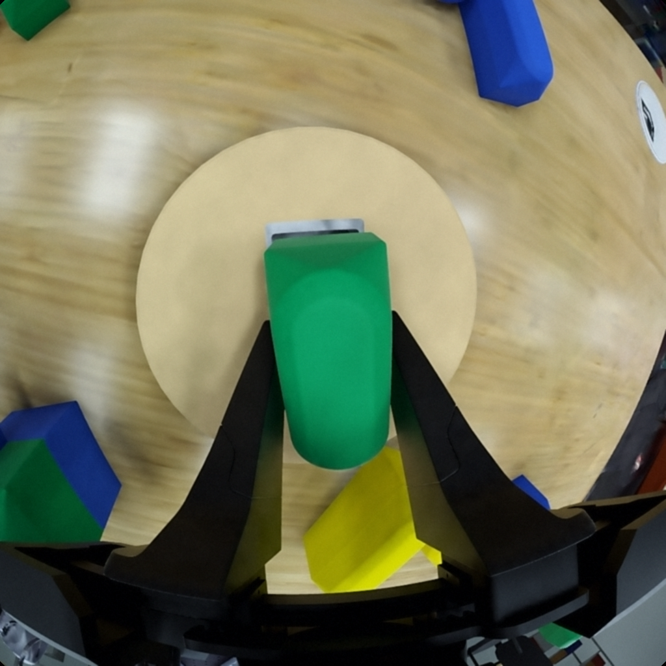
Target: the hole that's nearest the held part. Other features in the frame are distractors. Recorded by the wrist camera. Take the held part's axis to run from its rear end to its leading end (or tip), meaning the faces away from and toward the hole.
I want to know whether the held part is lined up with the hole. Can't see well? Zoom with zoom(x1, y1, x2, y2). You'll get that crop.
zoom(150, 160, 520, 530)
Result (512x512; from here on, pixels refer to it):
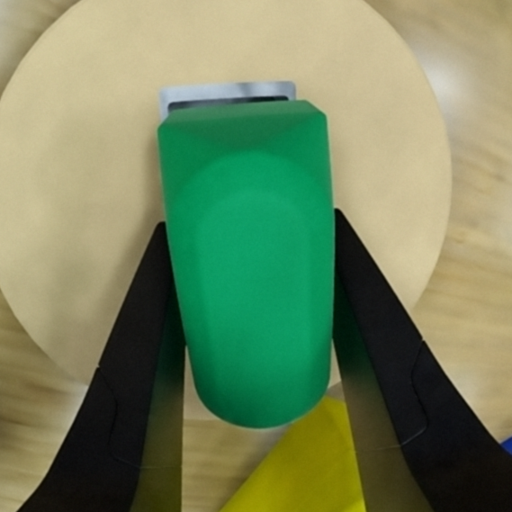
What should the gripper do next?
Tilt the held part's rear end 9° right and 7° up in the image, pivoting on its leading end. Roll it 2° clockwise, as seen from its rear end. Then push it straight in.
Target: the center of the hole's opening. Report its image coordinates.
(235, 215)
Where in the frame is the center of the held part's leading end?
(249, 234)
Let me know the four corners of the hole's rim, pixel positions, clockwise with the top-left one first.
(167, 102), (289, 95), (293, 310), (188, 325)
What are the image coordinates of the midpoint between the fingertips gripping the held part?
(240, 226)
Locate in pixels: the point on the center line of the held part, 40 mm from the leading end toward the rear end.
(259, 332)
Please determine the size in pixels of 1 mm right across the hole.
3.5
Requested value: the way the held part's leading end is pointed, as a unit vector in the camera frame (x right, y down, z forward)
[-0.05, -0.42, 0.91]
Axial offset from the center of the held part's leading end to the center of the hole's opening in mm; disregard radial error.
17.6 mm
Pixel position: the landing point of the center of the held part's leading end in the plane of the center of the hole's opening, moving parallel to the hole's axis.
(237, 216)
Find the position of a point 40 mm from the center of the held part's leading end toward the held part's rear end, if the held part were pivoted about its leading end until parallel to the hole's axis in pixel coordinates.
(299, 304)
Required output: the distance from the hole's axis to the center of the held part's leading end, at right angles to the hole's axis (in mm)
0.5 mm
